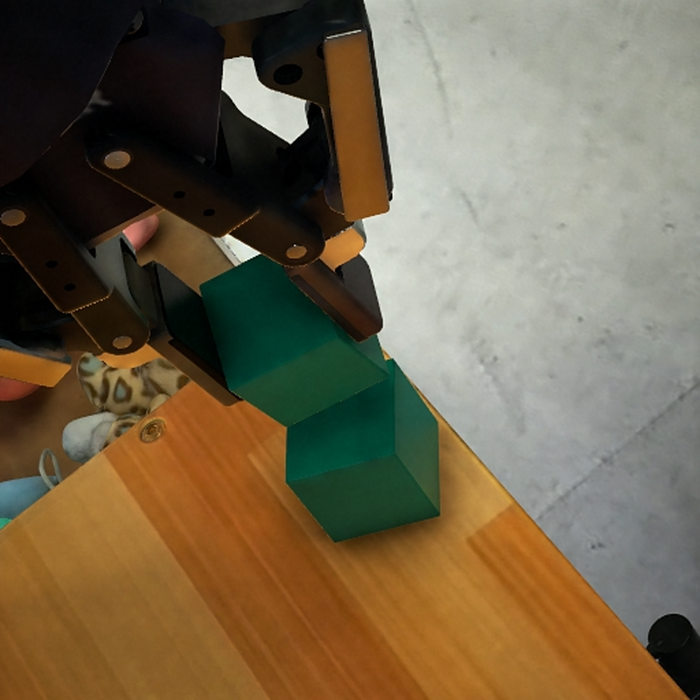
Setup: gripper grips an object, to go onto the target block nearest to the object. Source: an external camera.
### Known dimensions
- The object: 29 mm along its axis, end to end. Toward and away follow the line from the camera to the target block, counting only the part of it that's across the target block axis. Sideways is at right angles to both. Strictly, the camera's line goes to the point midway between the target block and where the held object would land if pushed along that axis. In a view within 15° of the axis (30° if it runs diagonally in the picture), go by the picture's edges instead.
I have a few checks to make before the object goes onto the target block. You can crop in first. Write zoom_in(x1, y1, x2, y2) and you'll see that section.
zoom_in(170, 210, 540, 580)
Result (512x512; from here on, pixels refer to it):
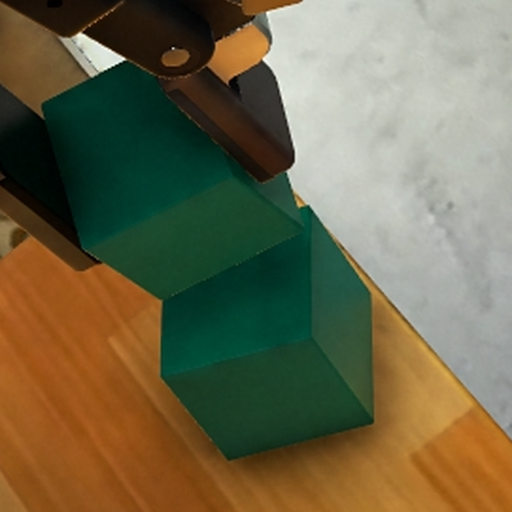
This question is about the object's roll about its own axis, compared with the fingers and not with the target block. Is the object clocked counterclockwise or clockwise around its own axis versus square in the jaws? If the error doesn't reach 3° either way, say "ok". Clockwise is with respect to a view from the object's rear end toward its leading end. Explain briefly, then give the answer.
Across its leading end, its midline runs from [139, 230] to [283, 158]
Square in the fingers, that would run from [138, 230] to [283, 159]
So it's rolled about 1° counterclockwise
Answer: ok
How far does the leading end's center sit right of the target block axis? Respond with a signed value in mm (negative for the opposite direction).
6.5
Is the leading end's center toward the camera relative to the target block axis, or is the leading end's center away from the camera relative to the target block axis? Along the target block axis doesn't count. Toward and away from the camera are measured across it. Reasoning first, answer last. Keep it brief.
Leading end at [210, 195], target block at [234, 289]
Gap along the axis ≈ 20.0 mm
Pushed straight on, it lands at [258, 260]
Its miss has a component of 8.8 px away from the camera
Scale that way ≈ 4.1 px/mm
Offset = 8.8 / 4.1 = 2.1 mm
Answer: away
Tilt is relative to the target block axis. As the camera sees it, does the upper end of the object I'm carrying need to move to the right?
Yes
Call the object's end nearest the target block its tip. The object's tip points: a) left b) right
b
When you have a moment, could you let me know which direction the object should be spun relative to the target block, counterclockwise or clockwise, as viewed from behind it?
Clockwise
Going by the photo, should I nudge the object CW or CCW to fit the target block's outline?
Nudge it 10° CW.
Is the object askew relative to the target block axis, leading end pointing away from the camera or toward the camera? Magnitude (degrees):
away, 13°
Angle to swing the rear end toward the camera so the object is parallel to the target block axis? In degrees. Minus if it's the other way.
-13
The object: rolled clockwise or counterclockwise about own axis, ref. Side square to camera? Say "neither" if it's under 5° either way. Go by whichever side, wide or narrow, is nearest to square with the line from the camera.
clockwise
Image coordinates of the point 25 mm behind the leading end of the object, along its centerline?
[144, 146]
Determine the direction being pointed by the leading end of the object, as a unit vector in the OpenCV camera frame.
[0.43, 0.32, 0.84]
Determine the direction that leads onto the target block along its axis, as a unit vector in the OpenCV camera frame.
[0.41, 0.57, 0.71]
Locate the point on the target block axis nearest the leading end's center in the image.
[185, 224]
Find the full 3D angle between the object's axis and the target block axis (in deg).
16°
